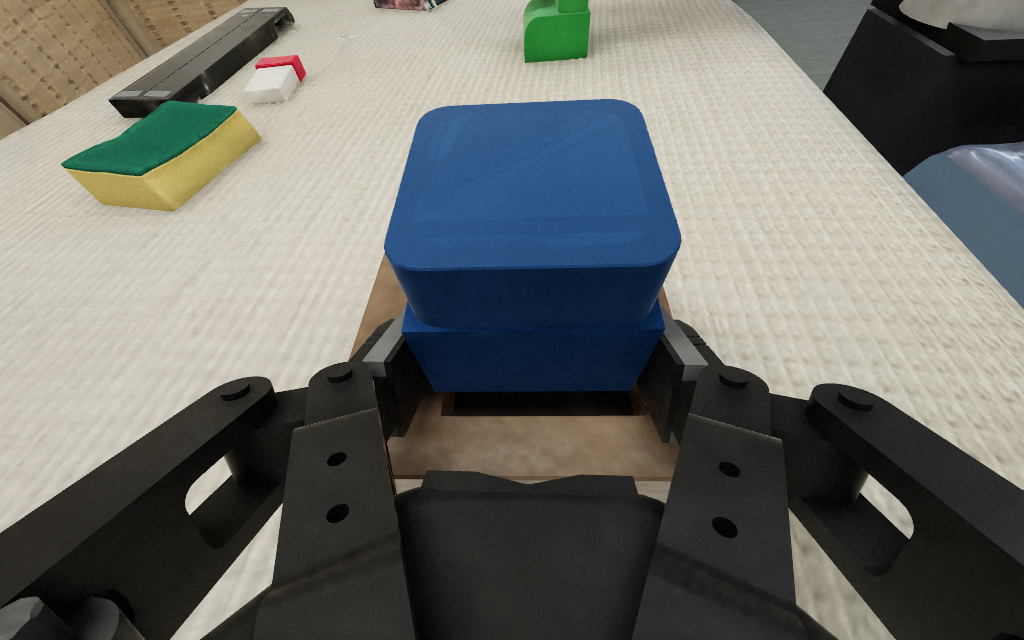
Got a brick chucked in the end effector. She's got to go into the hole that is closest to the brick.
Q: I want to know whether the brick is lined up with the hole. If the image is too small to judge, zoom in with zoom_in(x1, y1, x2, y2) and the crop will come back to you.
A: zoom_in(310, 90, 760, 540)
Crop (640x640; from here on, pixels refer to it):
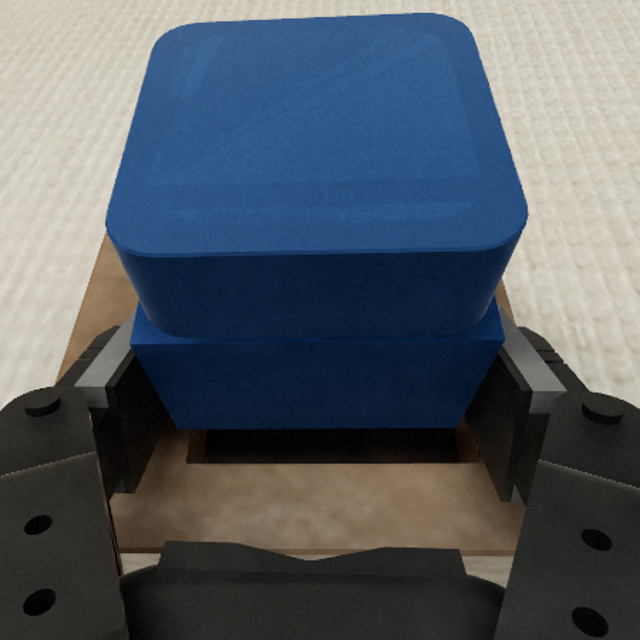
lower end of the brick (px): (314, 313)
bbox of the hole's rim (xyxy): [185, 251, 480, 464]
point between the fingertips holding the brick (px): (315, 345)
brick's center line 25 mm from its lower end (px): (313, 248)
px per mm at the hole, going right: 4.0
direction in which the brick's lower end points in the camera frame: [0.05, 0.54, 0.84]
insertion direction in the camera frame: [0.06, 0.61, 0.79]
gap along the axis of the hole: 3.7 mm
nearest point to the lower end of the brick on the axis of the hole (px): (327, 335)
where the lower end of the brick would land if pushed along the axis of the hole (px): (314, 322)
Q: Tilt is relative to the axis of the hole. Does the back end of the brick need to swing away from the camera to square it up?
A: Yes
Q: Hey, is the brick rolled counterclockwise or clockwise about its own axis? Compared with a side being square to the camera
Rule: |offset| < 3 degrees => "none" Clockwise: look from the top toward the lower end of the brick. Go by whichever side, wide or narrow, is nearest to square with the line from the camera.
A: none
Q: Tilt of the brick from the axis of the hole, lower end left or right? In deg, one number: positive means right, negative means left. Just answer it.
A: -1
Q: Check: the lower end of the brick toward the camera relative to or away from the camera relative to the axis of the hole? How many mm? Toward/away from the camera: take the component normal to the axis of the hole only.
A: 7.2 mm away
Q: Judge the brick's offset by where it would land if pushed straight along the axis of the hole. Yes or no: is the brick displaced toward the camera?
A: No
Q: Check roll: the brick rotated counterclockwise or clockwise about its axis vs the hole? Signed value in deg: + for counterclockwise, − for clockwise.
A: 0
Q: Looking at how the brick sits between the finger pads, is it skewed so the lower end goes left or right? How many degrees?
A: 0 degrees
